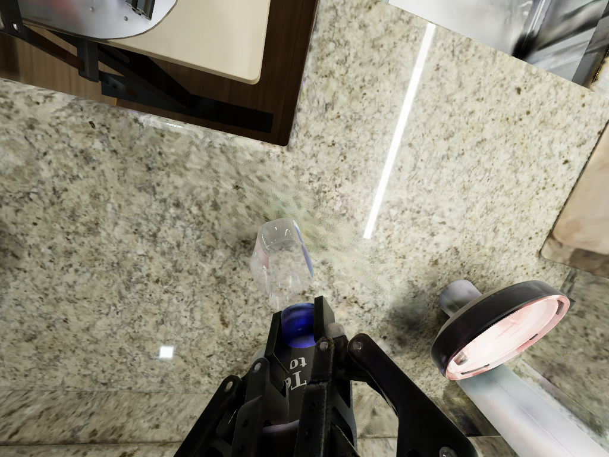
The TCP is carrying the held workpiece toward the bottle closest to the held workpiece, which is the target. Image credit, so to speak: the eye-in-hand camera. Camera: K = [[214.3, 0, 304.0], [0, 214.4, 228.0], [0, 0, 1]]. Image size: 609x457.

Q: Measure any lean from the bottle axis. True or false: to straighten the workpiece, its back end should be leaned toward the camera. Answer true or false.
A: true

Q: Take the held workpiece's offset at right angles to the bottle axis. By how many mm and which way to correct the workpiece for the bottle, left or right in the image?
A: 12.1 mm left

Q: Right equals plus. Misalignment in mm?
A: 12.1 mm
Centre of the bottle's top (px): [284, 298]
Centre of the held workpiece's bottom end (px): [301, 313]
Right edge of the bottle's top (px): [298, 295]
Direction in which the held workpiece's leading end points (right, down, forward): [-0.12, -0.66, 0.74]
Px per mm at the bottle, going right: 1.2
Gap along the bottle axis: 23.7 mm
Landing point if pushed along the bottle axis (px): [297, 295]
